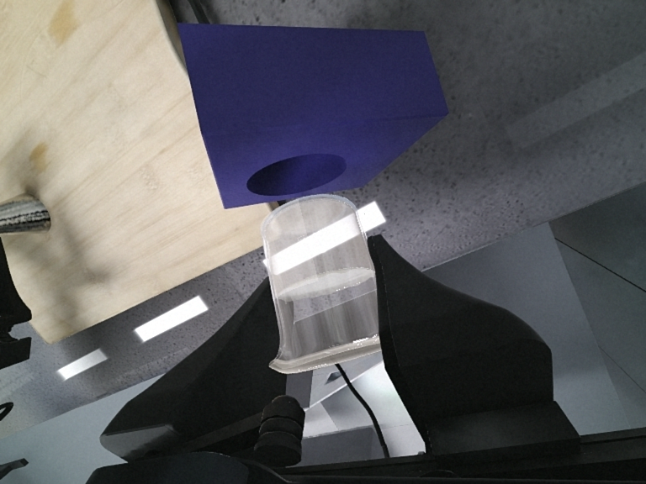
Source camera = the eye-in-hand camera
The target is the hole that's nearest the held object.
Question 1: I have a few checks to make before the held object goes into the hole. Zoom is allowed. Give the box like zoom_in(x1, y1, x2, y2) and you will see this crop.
zoom_in(110, 80, 430, 400)
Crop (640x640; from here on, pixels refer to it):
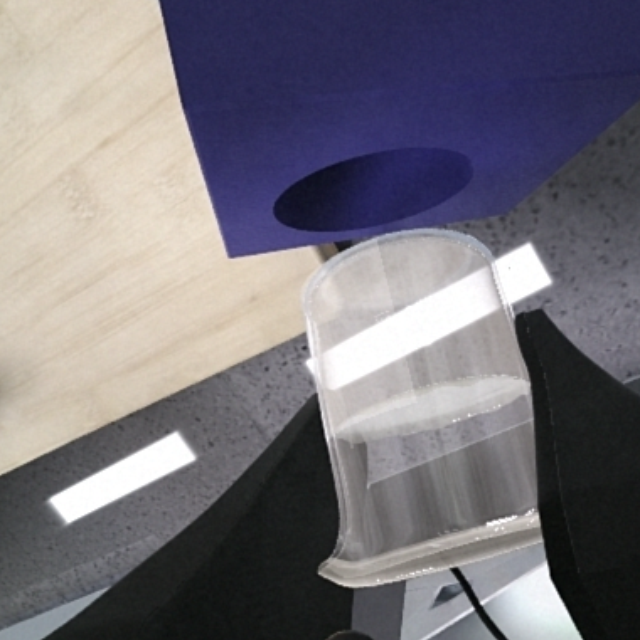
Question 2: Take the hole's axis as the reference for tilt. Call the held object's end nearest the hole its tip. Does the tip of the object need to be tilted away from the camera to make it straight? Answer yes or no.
no
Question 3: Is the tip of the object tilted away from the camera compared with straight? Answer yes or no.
yes
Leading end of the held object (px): [396, 271]
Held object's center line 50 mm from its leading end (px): [453, 494]
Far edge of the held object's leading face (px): [404, 303]
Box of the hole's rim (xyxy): [273, 147, 474, 231]
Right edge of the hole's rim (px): [474, 172]
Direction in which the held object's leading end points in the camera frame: [-0.24, -0.91, 0.33]
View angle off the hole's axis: 70.5 deg
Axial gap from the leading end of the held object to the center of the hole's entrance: 17.1 mm
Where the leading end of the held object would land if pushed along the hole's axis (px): [378, 200]
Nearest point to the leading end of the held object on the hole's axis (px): [394, 268]
